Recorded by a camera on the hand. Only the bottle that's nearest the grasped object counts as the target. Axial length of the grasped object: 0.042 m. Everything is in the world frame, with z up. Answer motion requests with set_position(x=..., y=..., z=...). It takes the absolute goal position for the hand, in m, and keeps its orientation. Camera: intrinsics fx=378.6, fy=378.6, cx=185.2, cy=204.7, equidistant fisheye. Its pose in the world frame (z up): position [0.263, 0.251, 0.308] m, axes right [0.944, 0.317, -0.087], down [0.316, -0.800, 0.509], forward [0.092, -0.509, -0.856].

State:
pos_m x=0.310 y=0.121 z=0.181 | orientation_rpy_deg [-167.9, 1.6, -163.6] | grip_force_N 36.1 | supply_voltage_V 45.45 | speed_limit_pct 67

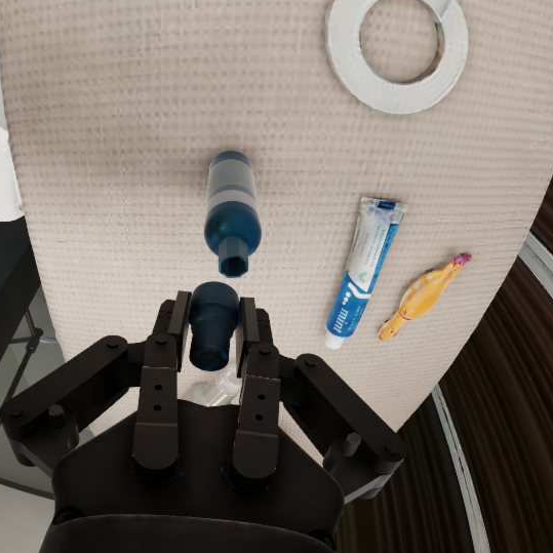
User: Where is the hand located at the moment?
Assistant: x=0.310 y=0.121 z=0.181
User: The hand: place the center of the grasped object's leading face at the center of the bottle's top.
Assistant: set_position(x=0.321, y=0.119, z=0.148)
